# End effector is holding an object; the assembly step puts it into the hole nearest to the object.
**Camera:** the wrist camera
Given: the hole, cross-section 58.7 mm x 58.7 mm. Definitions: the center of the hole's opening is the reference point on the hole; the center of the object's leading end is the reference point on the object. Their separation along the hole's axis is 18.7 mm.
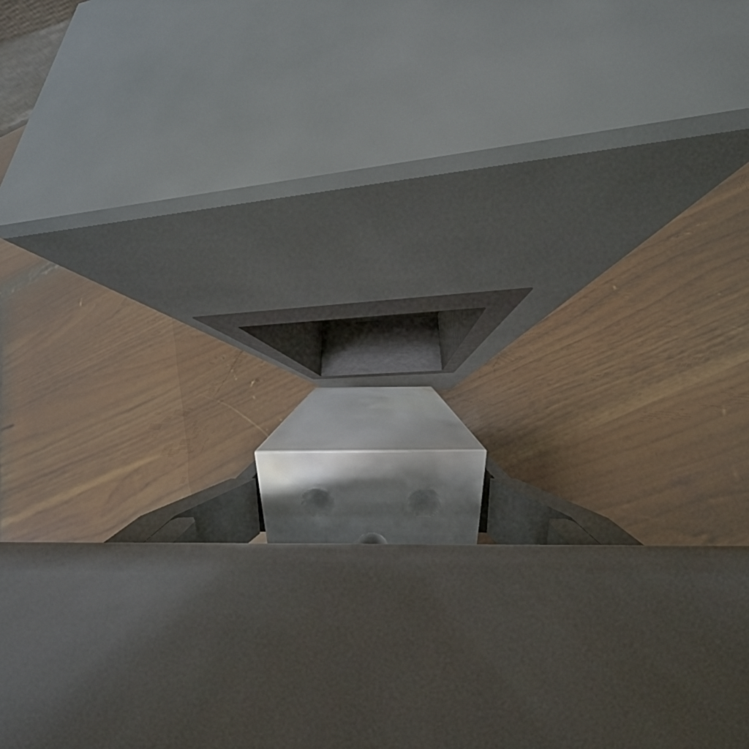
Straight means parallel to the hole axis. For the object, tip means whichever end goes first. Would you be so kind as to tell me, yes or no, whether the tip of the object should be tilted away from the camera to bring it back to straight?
Yes

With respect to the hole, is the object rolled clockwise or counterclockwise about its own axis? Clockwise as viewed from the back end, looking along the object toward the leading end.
Clockwise

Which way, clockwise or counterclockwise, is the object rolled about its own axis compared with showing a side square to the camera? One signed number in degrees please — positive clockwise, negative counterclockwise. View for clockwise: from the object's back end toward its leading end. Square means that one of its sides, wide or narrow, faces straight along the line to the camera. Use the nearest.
-1

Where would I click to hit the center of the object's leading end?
[372, 408]

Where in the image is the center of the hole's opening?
[371, 355]

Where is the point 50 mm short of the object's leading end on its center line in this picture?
[373, 529]

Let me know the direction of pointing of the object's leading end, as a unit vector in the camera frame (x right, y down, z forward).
[-0.01, -0.98, -0.22]

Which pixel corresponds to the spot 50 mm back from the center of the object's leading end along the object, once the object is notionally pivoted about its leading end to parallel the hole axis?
[375, 581]

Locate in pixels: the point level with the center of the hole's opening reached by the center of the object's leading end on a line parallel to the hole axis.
[371, 355]
